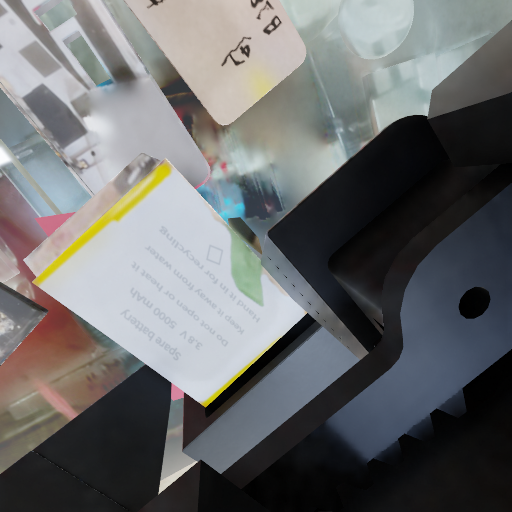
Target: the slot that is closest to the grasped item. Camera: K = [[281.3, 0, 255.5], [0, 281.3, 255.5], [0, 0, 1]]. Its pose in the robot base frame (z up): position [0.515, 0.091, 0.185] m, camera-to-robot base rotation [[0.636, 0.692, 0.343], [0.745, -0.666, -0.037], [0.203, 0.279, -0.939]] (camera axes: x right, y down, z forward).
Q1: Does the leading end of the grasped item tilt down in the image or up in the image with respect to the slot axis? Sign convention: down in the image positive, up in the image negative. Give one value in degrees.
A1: -0.8
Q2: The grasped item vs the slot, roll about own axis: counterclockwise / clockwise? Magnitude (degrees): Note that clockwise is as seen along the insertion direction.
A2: 0.3° clockwise
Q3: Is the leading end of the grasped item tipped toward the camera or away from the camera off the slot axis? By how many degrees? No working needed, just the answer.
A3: 0.0°
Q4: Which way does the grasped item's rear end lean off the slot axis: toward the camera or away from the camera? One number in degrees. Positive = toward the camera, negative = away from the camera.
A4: 0.0
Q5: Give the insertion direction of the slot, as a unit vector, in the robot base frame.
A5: [1.00, -0.01, 0.00]
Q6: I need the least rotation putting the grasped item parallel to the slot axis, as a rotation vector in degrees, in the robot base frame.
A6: [0, 0, -1]
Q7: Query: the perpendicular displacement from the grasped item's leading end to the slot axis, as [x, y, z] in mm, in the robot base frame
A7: [0.0, -0.4, -0.4]
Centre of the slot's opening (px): [260, 362]
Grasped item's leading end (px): [256, 358]
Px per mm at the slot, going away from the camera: 1.4
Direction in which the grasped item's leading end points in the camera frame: [0.64, 0.69, 0.35]
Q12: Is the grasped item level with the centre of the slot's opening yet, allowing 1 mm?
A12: No
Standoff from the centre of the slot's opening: 3.0 mm
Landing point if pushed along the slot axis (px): [260, 362]
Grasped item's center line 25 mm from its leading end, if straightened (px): [217, 323]
